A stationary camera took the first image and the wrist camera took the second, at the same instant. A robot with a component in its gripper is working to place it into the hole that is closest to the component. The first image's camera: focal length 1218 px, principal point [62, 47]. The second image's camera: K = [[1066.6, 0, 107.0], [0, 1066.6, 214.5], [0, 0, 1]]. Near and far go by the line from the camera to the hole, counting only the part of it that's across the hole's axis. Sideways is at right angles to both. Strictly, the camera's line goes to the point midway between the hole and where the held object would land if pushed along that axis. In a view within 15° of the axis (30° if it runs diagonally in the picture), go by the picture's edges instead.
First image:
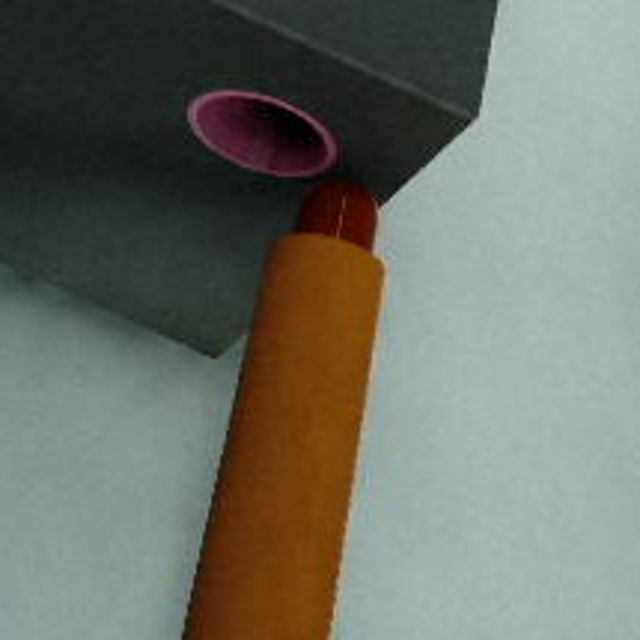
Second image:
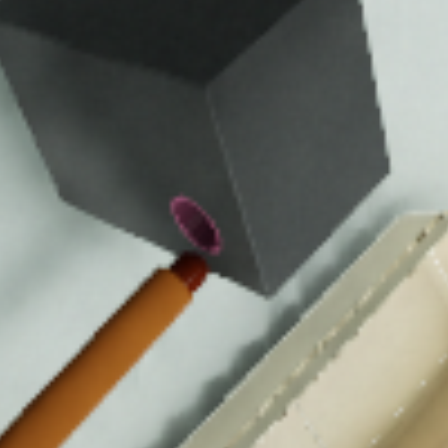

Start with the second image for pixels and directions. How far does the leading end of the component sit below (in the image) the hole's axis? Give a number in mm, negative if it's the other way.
5.2
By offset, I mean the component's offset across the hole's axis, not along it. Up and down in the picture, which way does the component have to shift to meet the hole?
Up
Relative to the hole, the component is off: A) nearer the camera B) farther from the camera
B
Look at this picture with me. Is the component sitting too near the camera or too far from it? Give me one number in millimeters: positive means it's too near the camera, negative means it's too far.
-7.4 mm
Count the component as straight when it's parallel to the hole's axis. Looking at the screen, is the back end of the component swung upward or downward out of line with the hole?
downward
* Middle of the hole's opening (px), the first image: [260, 134]
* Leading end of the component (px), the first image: [342, 190]
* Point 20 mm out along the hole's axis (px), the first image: [202, 327]
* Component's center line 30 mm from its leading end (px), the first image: [279, 510]
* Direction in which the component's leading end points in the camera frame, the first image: [0.30, -0.74, 0.60]
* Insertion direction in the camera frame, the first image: [0.33, -0.74, 0.59]
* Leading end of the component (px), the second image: [199, 259]
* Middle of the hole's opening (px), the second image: [196, 225]
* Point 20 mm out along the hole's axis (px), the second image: [124, 294]
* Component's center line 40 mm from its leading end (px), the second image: [60, 408]
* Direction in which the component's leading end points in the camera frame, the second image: [0.66, -0.65, 0.38]
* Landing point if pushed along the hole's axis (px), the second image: [203, 256]
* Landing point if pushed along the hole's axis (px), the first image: [344, 181]
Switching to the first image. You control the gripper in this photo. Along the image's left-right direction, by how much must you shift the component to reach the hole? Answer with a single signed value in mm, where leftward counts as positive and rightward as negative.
+8.3 mm
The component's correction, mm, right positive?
-8.3 mm
